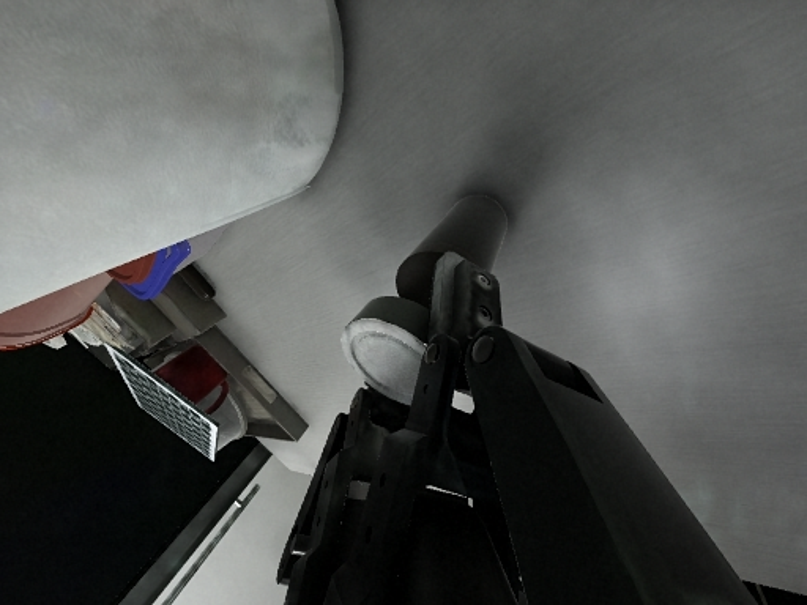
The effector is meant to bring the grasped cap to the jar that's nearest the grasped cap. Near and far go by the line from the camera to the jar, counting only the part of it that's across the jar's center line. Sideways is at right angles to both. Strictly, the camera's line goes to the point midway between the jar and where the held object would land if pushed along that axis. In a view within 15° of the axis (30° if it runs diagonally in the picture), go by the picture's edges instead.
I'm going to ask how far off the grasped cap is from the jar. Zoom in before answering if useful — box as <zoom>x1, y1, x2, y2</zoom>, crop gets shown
<zoom>310, 240, 550, 480</zoom>
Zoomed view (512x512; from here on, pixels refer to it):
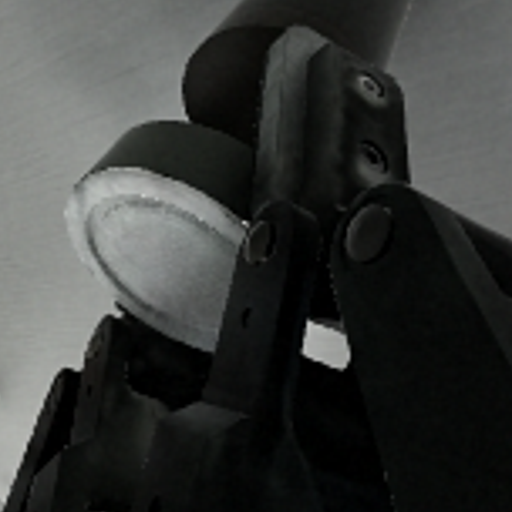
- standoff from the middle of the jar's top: 33.5 mm
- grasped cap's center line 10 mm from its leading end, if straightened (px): x=182, y=257
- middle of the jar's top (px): x=268, y=111
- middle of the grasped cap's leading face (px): x=207, y=216
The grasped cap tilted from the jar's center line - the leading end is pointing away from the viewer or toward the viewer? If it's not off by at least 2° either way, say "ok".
toward
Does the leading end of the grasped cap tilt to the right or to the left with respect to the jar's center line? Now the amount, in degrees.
right, 1.5°
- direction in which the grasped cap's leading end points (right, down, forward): [0.45, -0.59, 0.68]
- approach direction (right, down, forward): [0.40, -0.55, 0.73]
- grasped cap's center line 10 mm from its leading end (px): x=180, y=258
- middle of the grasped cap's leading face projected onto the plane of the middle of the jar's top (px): x=268, y=114
